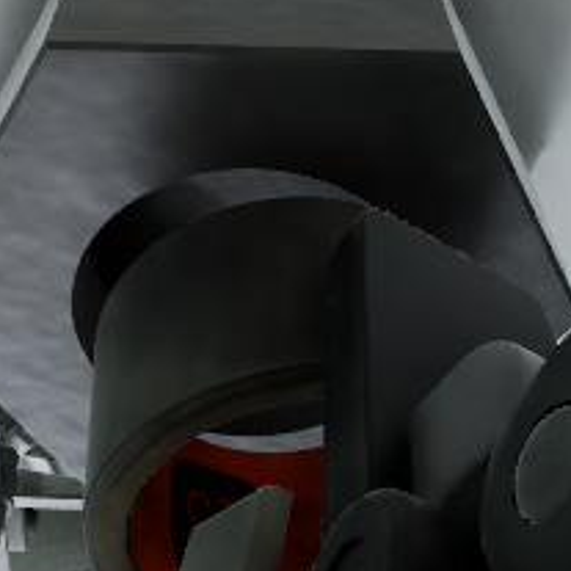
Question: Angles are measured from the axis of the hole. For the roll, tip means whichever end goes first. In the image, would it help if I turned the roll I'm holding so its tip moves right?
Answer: Yes
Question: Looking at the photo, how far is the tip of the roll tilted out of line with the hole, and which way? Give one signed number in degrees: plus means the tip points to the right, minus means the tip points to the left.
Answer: -4°
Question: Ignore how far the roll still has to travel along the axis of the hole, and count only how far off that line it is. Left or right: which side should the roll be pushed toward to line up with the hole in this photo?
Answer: left
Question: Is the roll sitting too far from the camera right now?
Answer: No
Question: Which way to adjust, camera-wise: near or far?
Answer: Far.
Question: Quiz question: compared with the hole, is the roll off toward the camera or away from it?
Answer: Toward it
